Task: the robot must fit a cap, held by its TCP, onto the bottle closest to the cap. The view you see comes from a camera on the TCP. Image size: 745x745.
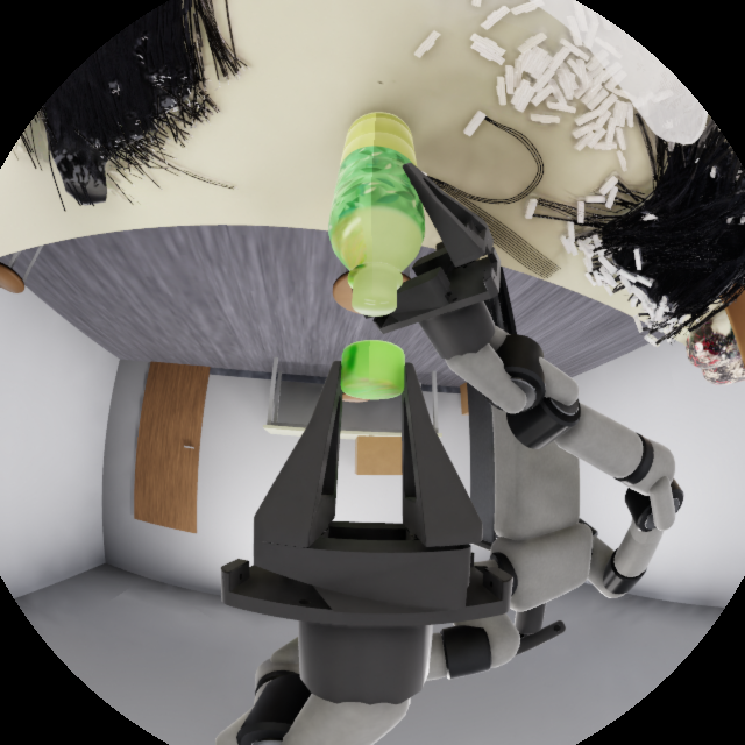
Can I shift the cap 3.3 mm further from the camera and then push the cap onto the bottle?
Not yet. Swing the cap's rear end 3.8° further from the camera, pivoting on its leading end. Then make that move, and push it straight on.

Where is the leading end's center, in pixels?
(373, 354)

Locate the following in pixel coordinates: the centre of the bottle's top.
(374, 305)

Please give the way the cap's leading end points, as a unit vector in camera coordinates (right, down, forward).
[0.03, -0.93, 0.37]

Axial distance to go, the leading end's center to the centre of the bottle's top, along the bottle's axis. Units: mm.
29.3 mm

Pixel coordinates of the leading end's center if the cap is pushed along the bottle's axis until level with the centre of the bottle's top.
(374, 302)
